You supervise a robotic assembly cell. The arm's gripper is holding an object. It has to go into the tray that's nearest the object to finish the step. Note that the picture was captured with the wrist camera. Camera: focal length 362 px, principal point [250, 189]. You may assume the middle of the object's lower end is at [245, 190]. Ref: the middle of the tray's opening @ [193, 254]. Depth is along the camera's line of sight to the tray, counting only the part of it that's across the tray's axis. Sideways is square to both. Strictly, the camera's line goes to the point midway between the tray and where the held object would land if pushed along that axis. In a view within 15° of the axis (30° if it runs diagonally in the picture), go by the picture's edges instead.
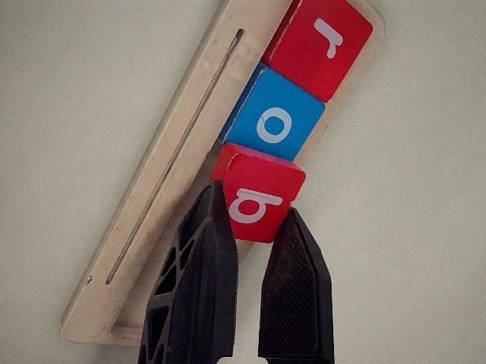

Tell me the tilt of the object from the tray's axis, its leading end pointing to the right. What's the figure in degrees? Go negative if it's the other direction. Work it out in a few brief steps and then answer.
Leading end at [245, 190]
10 mm back along its center line: [256, 203]
If it were straight, that would be at [256, 203]
The difference has a component of 0.3 px to the right
At about 2.78 px/mm, that's 0.3 / 2.78 = 0.1 mm
Its rear end leans asin(0.1 / 10) = 1° that way, so its leading end points to the left
Answer: -1
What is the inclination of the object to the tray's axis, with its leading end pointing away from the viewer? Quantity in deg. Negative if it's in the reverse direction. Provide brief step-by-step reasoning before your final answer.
If it were straight, the object would be seen about 37° from end-on
It's seen about 37° from end-on
Its rear end leans 37 - 37 = 0°
Answer: 0
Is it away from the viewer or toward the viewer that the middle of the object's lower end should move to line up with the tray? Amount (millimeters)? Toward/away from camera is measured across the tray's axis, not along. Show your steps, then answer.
Leading end at [245, 190], tray at [193, 254]
Gap along the axis ≈ 11.5 mm
Pushed straight in, it lands at [234, 177]
Its miss has a component of 45.6 px toward the viewer
Scale that way ≈ 1.9 px/mm
Offset = 45.6 / 1.9 = 24.0 mm
Answer: Away, 24.0 mm
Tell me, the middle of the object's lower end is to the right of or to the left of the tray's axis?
Right
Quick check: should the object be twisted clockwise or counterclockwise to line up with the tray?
clockwise
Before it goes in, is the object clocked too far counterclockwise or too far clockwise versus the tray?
counterclockwise
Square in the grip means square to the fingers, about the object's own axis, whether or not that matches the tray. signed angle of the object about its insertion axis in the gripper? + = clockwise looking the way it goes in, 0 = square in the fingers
-7°
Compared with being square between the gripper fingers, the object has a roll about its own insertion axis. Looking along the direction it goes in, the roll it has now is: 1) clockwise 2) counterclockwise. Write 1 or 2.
2
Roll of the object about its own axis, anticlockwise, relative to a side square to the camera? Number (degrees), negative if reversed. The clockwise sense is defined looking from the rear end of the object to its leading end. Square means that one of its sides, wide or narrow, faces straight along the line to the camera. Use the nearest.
31
